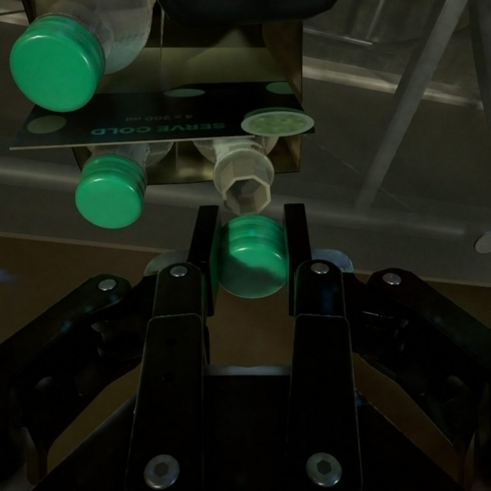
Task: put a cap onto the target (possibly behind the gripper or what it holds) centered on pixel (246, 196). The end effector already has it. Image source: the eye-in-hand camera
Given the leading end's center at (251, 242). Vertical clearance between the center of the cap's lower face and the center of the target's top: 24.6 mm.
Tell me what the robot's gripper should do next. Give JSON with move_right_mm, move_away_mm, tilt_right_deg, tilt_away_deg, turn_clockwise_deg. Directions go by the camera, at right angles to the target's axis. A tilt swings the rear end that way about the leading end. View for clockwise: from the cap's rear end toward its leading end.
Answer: {"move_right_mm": 0.7, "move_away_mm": -2.9, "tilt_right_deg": 6, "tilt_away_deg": 1, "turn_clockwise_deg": 0}
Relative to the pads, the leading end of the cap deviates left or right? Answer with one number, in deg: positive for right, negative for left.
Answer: -0.3
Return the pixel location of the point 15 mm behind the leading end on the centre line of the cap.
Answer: (251, 271)
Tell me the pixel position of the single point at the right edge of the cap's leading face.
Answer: (287, 239)
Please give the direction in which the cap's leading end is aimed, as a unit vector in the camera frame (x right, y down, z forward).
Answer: [0.01, -0.66, 0.75]
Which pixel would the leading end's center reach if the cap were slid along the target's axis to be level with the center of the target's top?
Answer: (245, 202)
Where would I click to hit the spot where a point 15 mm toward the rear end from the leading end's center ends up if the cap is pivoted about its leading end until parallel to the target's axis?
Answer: (256, 271)
